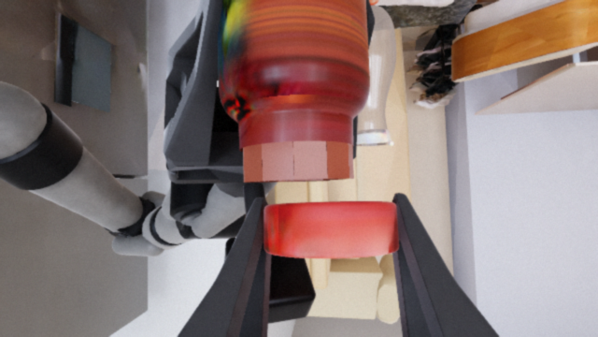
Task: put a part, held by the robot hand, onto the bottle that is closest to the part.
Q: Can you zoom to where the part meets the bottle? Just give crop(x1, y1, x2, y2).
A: crop(200, 37, 500, 337)
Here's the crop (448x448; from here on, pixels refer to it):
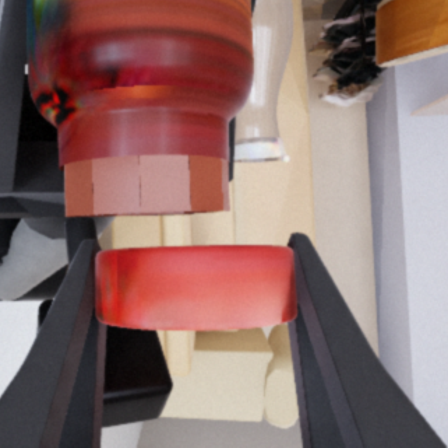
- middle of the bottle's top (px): (146, 214)
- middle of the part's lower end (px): (192, 248)
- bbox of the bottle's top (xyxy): [64, 212, 229, 216]
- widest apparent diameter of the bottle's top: 164 px
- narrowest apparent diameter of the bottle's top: 3 px
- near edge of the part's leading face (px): (198, 244)
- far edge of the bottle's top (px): (150, 215)
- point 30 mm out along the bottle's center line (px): (149, 336)
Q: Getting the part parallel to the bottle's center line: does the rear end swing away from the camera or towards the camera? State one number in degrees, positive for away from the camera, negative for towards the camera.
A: 6
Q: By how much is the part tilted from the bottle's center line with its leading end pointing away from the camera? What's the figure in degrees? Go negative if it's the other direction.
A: 6
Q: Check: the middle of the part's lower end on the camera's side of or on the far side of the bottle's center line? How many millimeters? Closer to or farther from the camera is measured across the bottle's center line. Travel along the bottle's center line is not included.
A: Can't tell exactly from this view: somewhere between 12 mm to the camera's side and 17 mm to the far side. A closer look or another angle would help.
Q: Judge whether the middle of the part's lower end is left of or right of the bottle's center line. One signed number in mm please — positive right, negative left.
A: 11
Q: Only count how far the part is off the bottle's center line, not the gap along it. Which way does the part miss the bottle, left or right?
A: right
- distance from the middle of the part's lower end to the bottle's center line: 11 mm
